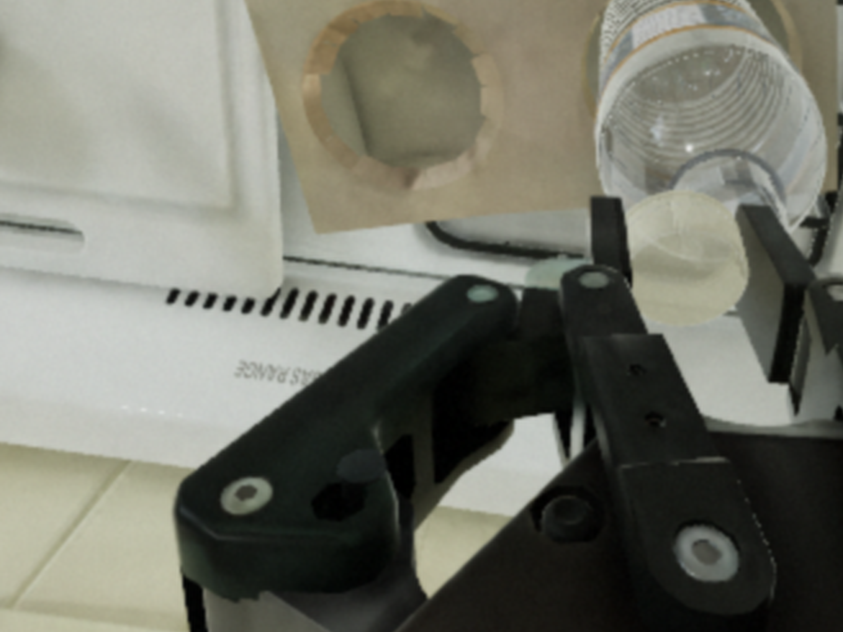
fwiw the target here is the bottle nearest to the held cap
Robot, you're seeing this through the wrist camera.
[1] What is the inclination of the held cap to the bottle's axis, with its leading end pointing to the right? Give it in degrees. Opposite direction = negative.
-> -1

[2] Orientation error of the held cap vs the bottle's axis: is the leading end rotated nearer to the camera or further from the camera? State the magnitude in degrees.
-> 8° nearer
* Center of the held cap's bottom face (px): (676, 242)
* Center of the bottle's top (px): (730, 226)
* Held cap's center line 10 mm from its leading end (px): (682, 270)
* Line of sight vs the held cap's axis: 37°
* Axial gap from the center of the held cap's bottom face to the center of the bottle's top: 3.7 mm
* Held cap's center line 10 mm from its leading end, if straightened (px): (680, 265)
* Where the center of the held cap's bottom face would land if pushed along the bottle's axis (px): (675, 234)
